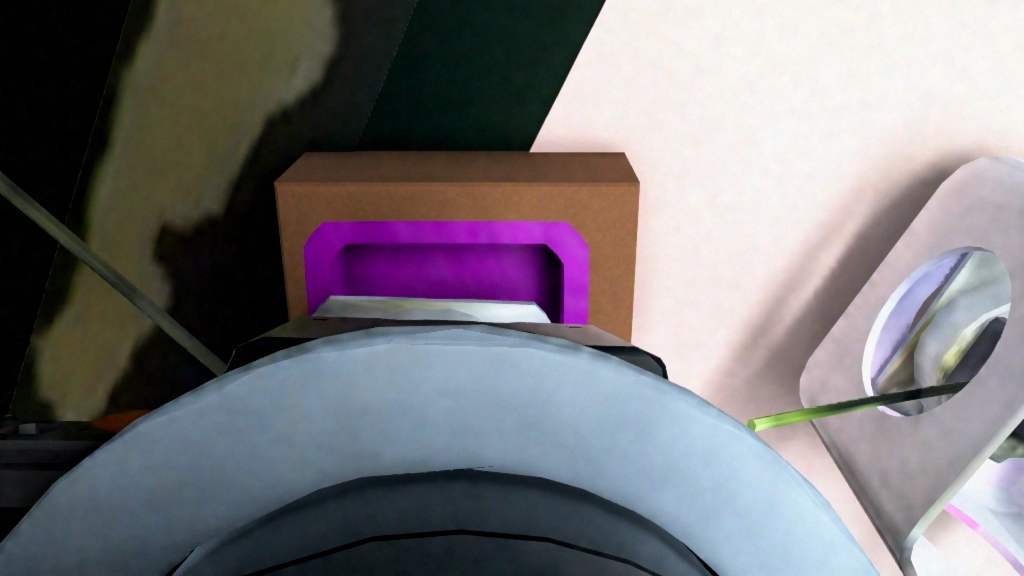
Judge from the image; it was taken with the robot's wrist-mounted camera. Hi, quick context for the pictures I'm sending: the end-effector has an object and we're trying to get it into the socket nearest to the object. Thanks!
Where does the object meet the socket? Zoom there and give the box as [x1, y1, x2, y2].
[290, 126, 740, 576]
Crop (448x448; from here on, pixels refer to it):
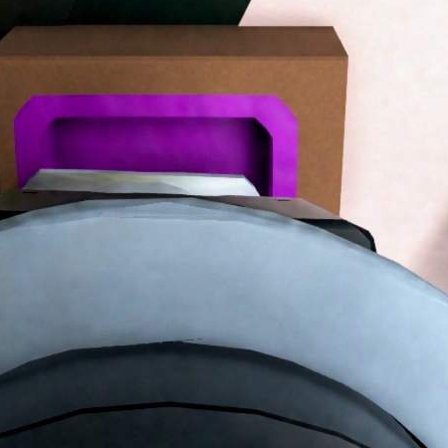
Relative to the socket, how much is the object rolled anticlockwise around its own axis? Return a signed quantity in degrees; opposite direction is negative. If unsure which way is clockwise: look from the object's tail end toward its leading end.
-3.5
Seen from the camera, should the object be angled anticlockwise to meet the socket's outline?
Yes
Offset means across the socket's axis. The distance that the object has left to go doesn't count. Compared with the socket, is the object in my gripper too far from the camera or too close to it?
It's too far from the camera.
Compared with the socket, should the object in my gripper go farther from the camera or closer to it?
It should go closer to the camera.
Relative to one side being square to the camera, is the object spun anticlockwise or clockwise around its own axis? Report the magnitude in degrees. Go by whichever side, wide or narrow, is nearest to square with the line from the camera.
anticlockwise, 1.2°
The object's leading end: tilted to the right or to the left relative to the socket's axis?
left
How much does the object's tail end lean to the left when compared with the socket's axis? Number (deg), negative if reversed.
-4.0
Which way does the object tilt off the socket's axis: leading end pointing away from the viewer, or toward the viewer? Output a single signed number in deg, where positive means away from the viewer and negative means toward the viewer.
+1.6
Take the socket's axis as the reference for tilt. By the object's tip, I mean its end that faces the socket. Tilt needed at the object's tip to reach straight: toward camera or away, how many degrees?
Toward, 1.6°
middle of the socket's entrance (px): [158, 217]
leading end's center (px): [140, 268]
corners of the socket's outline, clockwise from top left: [35, 116], [274, 116], [270, 309], [52, 308]
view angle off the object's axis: 28.1°
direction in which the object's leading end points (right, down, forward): [-0.07, -0.36, 0.93]
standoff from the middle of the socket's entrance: 9.9 mm
